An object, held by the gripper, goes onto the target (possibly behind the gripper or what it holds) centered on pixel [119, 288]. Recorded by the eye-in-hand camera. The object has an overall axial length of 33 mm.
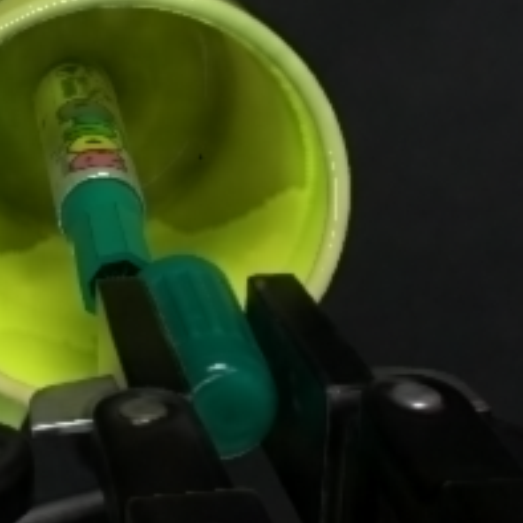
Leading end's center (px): (178, 306)
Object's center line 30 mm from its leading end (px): (219, 404)
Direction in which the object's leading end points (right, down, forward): [-0.04, -0.27, 0.96]
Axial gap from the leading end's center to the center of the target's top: 7.2 mm
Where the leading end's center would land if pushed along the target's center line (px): (171, 286)
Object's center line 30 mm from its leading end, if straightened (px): (213, 410)
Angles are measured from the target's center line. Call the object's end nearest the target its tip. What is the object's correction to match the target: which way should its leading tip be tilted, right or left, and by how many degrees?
Right, 2 degrees
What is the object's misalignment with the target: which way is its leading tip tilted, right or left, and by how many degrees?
Left, 2 degrees
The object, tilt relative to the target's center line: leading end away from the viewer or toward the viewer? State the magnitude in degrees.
Away, 1 degree
